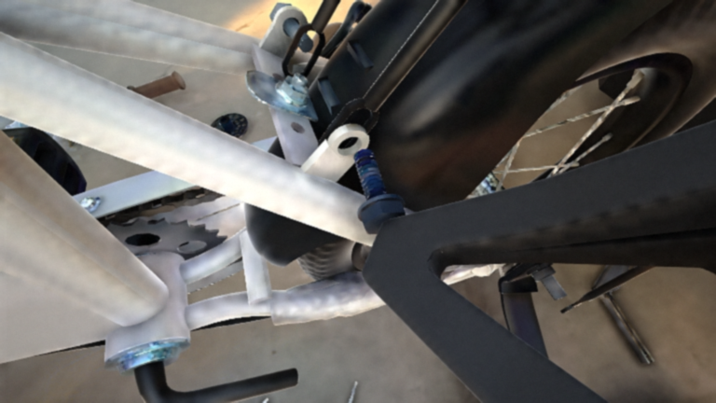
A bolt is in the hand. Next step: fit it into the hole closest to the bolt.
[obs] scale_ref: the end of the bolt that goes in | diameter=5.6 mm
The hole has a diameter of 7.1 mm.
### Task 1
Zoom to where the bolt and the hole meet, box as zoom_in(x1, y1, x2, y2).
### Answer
zoom_in(270, 100, 410, 240)
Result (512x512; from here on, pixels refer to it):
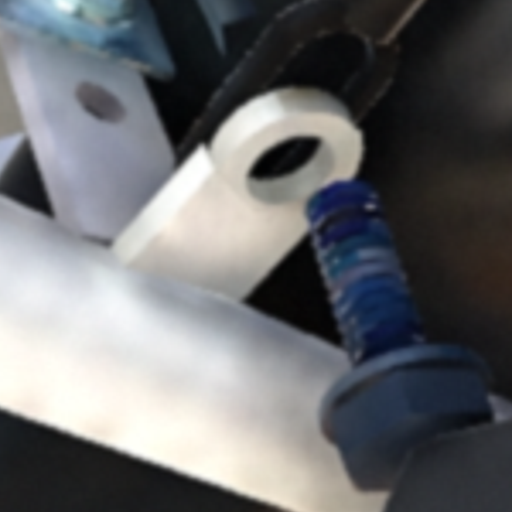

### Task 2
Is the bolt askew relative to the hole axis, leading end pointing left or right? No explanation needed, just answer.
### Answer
right

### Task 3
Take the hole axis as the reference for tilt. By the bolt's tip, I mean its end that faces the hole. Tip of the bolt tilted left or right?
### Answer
Right

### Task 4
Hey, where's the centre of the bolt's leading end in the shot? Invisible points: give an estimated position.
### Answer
[341, 206]

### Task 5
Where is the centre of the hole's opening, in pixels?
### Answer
[291, 171]

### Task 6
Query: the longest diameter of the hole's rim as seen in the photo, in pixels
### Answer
92 px

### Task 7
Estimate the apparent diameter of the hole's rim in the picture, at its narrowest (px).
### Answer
60 px

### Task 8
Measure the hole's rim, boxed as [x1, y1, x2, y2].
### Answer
[248, 135, 333, 204]

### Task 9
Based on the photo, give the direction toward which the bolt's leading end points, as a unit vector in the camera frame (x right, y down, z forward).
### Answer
[-0.23, -0.83, 0.51]

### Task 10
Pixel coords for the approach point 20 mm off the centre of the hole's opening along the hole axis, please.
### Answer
[393, 372]

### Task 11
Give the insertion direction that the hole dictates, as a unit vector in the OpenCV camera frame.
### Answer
[-0.36, -0.79, 0.50]

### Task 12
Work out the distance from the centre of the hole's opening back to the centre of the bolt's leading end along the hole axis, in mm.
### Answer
5 mm

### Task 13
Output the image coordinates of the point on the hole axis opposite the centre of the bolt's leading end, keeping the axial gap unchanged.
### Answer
[315, 218]

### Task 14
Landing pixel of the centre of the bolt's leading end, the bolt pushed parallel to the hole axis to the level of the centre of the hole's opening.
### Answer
[316, 158]
